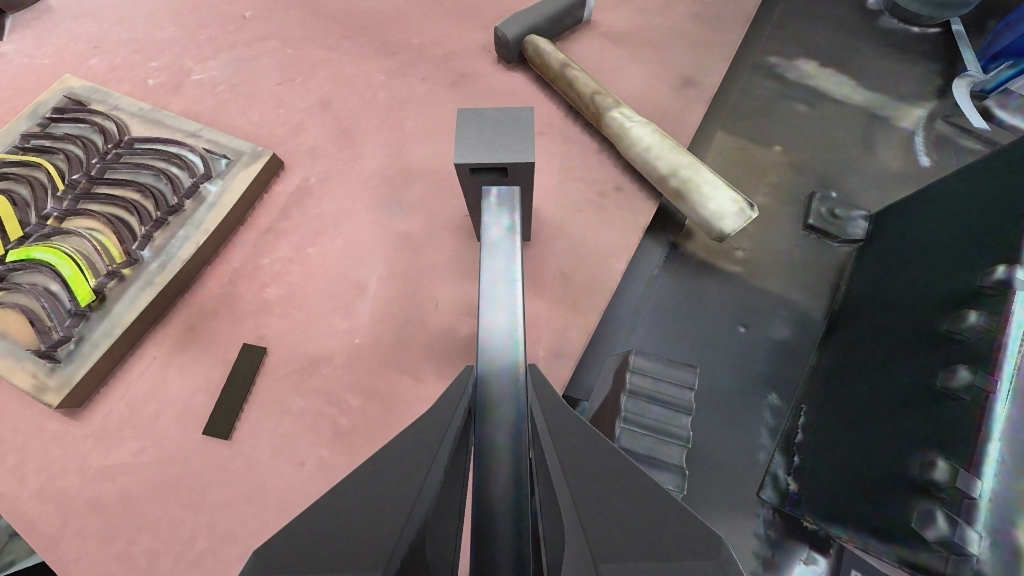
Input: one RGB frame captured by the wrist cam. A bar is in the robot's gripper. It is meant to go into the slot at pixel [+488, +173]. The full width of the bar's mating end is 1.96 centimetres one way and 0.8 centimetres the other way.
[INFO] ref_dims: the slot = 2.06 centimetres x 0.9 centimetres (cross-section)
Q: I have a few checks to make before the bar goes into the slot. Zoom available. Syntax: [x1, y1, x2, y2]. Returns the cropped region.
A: [380, 130, 620, 370]
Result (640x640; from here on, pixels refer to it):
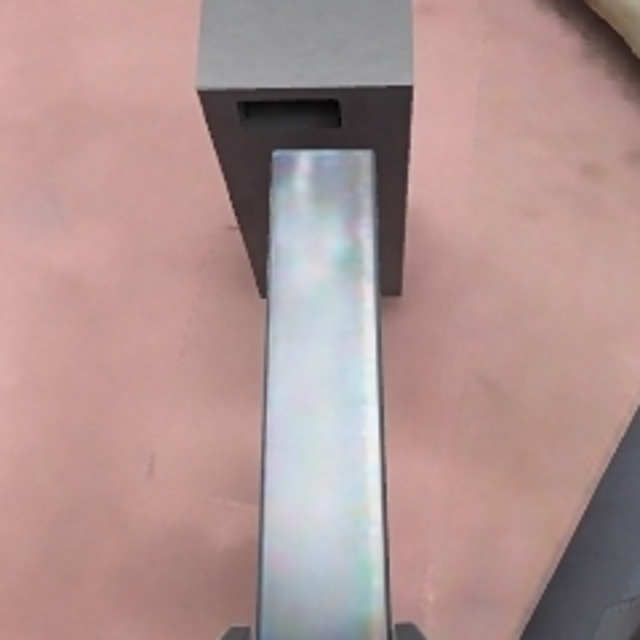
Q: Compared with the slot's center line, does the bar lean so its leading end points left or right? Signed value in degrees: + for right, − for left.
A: -0.5
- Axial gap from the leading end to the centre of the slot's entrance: 13.8 mm
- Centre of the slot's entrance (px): [289, 115]
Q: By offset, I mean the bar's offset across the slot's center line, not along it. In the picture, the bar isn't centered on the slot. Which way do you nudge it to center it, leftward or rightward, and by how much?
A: Leftward, 7.0 mm
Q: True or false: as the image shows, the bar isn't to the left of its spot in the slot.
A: True
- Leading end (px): [324, 161]
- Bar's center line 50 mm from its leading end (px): [324, 395]
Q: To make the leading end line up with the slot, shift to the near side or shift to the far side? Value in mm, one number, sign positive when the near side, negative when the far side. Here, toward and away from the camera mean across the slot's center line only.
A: -4.5
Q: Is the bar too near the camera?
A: Yes
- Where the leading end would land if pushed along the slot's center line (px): [325, 101]
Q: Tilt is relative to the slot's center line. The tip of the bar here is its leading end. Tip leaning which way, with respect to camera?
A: Away from the camera.
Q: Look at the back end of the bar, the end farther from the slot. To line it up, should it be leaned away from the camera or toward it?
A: Away
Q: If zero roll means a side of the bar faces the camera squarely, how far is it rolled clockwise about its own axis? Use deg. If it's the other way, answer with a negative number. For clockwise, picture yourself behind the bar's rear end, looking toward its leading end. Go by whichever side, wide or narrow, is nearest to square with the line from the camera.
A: -1.5
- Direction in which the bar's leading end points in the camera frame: [-0.01, -0.91, 0.41]
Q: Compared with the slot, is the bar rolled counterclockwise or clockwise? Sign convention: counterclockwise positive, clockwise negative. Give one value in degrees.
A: -2.3
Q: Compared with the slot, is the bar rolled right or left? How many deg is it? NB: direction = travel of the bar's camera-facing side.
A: Right, 2.3°
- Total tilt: 6.3°
